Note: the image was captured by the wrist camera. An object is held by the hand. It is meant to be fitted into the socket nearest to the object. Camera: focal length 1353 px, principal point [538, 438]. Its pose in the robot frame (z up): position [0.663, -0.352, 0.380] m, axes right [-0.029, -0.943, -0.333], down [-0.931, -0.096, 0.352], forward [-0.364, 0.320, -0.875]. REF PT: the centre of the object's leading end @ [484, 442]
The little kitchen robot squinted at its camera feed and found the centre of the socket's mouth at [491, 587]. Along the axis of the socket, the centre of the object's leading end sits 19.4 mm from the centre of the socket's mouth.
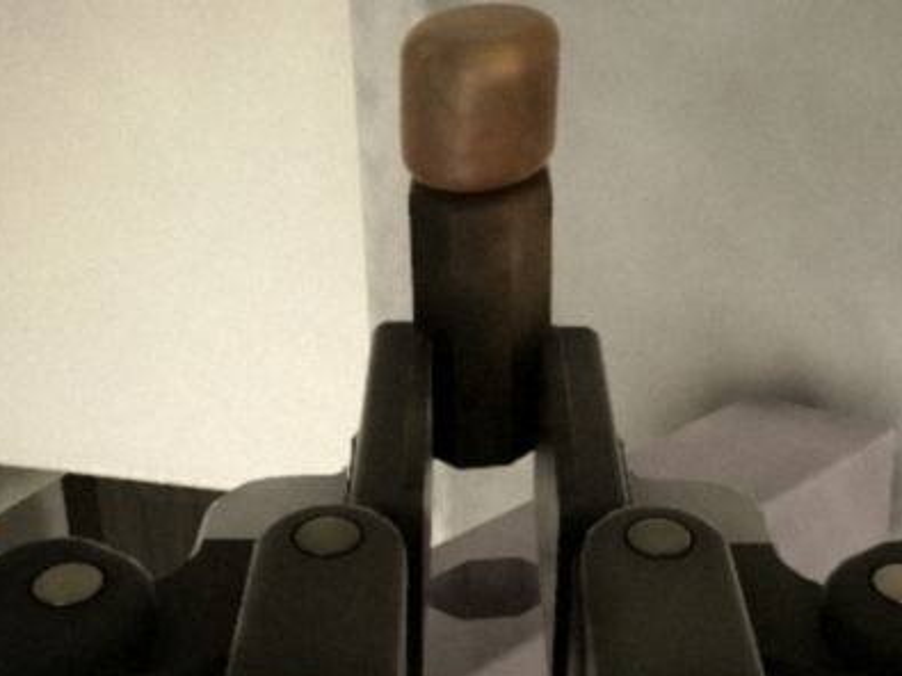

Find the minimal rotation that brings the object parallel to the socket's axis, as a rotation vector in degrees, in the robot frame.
[0, 10, 5]
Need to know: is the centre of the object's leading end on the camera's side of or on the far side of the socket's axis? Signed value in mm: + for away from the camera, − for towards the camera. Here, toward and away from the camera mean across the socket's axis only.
-2.3
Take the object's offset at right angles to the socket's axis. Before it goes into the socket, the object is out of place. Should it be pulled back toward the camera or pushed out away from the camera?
Pushed out
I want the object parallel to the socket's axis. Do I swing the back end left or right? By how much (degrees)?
left, 1 deg
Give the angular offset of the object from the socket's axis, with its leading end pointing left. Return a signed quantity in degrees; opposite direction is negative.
1
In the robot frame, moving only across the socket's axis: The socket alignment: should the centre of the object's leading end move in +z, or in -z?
-z
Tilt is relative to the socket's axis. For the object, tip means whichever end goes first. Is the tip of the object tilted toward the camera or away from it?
away
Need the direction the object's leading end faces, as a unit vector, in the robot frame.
[-0.98, 0.08, -0.18]
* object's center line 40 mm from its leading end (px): [472, 93]
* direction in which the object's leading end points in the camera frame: [0.01, 0.84, 0.54]
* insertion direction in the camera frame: [0.03, 0.93, 0.36]
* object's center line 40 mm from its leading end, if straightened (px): [467, 75]
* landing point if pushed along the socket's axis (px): [492, 596]
